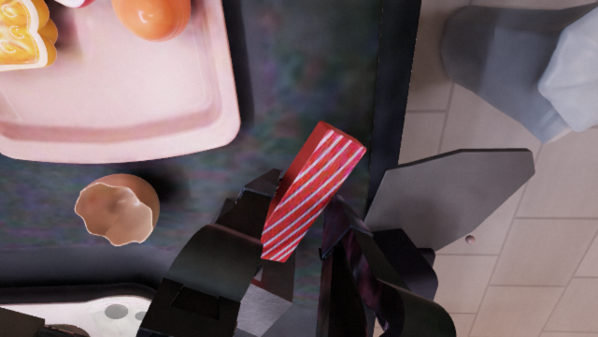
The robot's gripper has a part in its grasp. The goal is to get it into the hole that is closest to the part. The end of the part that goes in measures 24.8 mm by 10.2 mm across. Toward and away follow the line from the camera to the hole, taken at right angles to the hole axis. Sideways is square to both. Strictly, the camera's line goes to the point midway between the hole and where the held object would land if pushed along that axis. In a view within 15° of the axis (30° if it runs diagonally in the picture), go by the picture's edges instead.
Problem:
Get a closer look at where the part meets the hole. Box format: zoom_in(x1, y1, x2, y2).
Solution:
zoom_in(190, 100, 410, 320)
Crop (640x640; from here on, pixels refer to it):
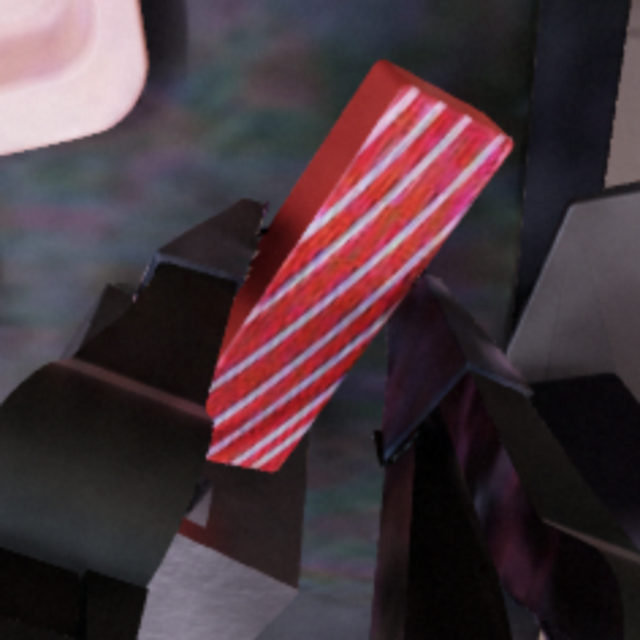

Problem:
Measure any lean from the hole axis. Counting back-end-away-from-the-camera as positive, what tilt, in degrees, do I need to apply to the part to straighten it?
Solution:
-8 degrees

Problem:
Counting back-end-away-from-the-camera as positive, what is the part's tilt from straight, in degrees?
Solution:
8 degrees

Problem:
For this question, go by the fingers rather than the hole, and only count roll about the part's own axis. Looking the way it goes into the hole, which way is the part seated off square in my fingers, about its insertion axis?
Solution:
Counterclockwise

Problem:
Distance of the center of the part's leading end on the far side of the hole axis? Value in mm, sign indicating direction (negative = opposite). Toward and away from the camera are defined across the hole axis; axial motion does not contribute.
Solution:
3

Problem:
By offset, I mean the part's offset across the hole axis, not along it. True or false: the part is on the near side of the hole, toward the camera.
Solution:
False

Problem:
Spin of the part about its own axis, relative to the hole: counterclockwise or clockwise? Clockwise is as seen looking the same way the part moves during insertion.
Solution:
counterclockwise

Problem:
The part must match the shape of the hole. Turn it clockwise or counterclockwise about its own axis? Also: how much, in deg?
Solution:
clockwise, 22°

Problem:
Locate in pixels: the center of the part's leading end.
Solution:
[212, 442]

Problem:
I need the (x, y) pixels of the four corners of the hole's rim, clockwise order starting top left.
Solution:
[95, 424], [214, 482], [205, 527], [78, 467]

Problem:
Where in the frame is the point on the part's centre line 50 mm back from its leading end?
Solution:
[364, 223]

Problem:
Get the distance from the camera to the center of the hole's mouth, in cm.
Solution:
17.7 cm

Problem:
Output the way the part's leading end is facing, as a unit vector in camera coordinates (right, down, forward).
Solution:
[-0.53, 0.80, 0.29]

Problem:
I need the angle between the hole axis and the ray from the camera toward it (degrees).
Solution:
45°

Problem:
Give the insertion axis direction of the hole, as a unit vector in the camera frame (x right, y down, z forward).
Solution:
[-0.54, 0.73, 0.43]

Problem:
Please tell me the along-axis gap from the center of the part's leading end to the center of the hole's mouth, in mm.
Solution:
13 mm

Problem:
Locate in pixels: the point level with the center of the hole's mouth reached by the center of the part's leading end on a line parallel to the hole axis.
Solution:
[179, 484]
